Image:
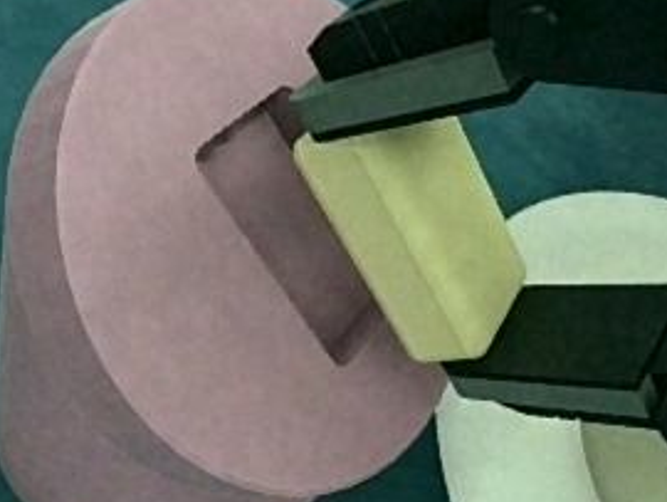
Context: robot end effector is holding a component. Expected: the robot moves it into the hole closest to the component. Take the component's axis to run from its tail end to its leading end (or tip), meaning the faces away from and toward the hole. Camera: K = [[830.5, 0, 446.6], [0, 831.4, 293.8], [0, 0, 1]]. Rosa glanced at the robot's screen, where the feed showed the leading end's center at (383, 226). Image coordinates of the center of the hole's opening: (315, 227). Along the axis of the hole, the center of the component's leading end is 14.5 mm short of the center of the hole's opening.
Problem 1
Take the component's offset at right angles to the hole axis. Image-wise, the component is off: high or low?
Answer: Low
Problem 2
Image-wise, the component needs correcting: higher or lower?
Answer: Higher
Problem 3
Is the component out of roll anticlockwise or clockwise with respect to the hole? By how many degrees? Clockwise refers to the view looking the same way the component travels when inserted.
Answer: 0 degrees
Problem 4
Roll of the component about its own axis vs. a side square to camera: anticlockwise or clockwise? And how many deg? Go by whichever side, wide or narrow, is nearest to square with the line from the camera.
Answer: anticlockwise, 28 degrees
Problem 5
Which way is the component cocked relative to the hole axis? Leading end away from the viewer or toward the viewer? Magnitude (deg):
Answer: toward, 4 degrees
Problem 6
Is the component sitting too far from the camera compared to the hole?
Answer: Yes
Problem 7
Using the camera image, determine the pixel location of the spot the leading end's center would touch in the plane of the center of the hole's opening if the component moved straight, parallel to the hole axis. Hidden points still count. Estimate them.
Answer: (322, 239)
